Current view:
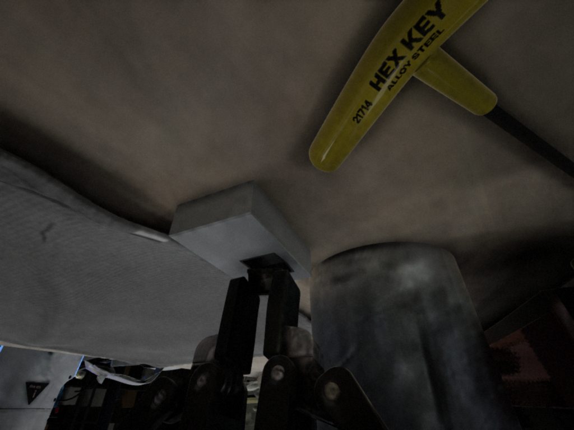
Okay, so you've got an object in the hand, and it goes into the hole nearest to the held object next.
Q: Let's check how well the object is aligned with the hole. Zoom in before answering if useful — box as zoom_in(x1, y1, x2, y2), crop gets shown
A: zoom_in(220, 210, 330, 320)
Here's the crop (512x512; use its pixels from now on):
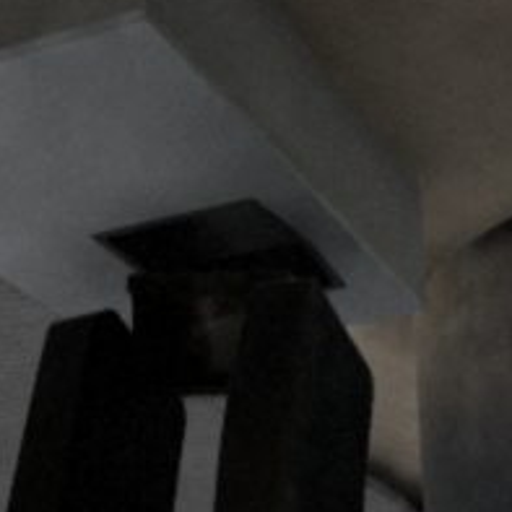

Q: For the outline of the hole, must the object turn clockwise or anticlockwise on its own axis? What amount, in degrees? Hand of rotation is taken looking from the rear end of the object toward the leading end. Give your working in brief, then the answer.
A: Across its leading end, its midline runs from (147, 299) to (308, 296)
Matched to the hole, that would run from (157, 305) to (300, 289)
So it's rolled about 19° clockwise
Final answer: anticlockwise, 19 degrees

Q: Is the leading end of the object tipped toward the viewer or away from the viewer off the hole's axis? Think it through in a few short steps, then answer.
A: Leading end at (227, 297)
10 mm back along its center line: (224, 392)
If it were straight, that would be at (224, 388)
The difference has a component of 5.5 px away from the viewer
At about 3.42 px/mm, that's 5.5 / 3.42 = 1.6 mm
Its rear end leans asin(1.6 / 10) = 9° that way, so its leading end points toward the viewer
Final answer: toward

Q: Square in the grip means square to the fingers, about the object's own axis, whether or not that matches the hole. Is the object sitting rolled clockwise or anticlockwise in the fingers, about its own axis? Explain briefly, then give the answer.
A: Across its leading end, its midline runs from (147, 299) to (308, 296)
Square in the fingers, that would run from (154, 304) to (303, 291)
So it's rolled about 15° clockwise
Final answer: clockwise

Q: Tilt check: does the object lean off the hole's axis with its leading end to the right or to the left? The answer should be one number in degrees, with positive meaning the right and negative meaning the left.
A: 0

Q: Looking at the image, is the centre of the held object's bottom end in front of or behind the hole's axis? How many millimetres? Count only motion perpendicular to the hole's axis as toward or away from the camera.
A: in front, 3.5 mm

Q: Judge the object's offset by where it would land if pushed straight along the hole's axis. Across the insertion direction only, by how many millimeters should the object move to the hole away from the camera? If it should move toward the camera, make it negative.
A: +3.5 mm

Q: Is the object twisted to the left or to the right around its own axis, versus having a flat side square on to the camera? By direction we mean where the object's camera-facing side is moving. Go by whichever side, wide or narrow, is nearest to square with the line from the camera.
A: left

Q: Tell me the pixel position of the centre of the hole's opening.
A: (227, 262)

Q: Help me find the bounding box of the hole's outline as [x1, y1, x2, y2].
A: [103, 203, 341, 312]

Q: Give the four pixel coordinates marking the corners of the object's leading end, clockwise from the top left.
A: (126, 272), (298, 269), (316, 320), (165, 322)

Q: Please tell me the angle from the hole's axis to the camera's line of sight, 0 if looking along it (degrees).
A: 65 degrees

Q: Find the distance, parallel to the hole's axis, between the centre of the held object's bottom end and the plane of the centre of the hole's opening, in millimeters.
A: 5.9 mm

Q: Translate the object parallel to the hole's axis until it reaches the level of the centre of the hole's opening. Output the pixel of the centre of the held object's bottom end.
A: (229, 248)
